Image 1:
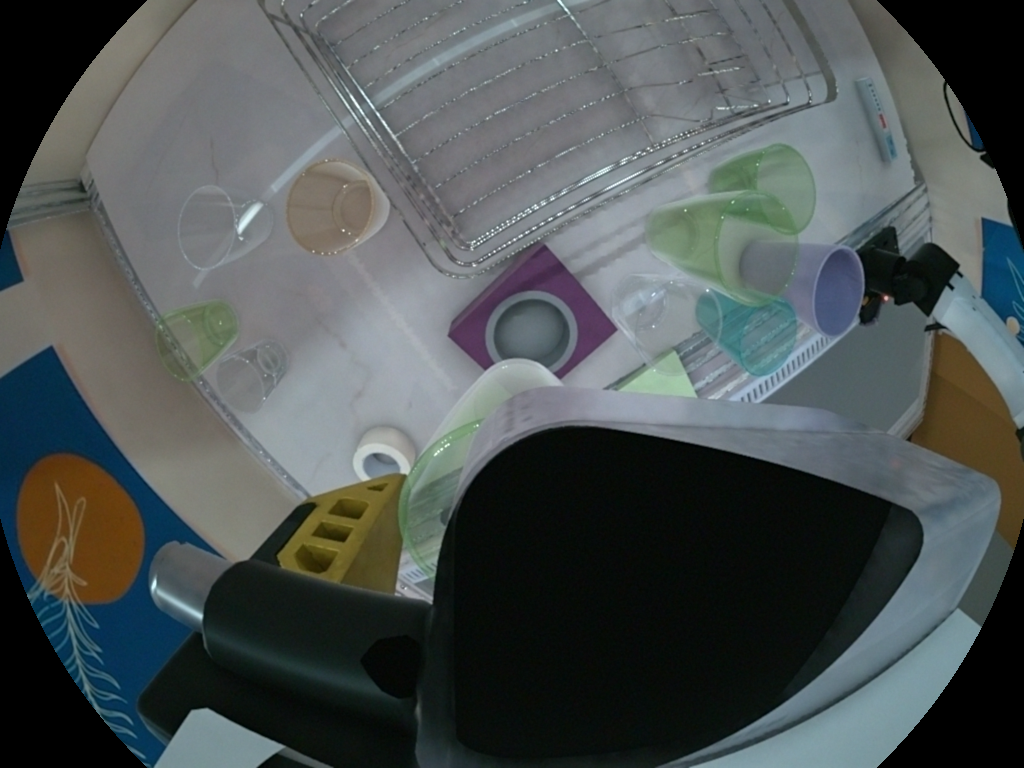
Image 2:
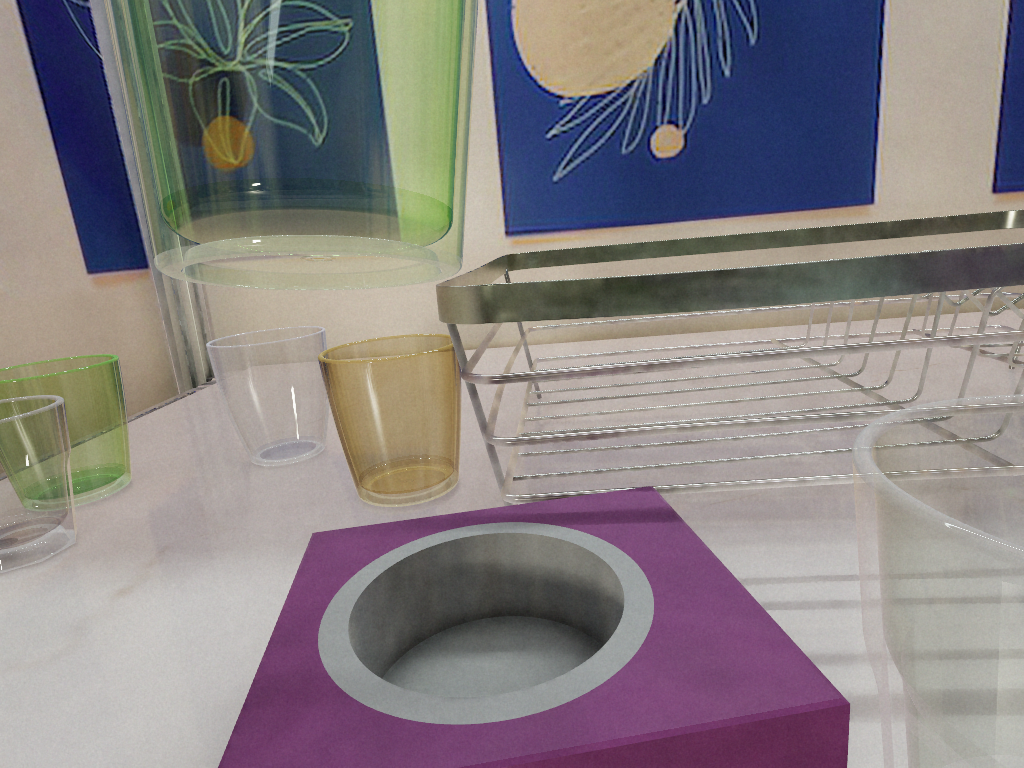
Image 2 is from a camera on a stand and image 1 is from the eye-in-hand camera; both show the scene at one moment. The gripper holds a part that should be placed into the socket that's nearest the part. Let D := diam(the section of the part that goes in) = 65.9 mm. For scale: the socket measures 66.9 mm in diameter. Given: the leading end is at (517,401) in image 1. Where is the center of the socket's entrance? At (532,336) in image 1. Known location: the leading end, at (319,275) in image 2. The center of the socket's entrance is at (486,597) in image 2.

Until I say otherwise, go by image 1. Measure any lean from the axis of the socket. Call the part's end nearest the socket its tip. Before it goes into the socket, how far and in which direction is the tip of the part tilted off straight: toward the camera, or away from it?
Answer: 11° away from the camera

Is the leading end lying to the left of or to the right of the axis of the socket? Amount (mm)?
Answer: left, 24.1 mm

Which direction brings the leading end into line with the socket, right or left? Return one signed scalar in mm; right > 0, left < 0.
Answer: 24.1

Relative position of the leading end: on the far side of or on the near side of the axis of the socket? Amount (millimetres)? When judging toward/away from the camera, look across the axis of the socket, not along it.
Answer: far side, 13.1 mm

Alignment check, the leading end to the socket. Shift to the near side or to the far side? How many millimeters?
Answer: near side, 13.1 mm

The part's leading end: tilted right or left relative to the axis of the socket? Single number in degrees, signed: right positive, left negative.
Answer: 1

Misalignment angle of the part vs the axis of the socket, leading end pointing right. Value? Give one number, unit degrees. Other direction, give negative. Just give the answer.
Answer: 1

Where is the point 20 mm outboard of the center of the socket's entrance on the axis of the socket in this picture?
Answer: (535,344)

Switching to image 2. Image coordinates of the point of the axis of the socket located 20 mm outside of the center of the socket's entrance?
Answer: (478,523)

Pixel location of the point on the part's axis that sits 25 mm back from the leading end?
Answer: (312,154)

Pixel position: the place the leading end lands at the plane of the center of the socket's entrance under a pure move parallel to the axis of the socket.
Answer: (374,615)

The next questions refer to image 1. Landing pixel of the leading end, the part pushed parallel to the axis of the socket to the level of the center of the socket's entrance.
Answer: (509,357)

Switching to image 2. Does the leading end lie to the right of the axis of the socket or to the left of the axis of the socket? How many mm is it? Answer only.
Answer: left, 27.4 mm

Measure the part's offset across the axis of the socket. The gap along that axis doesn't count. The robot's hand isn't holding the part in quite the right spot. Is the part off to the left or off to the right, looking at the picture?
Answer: It's off to the left.
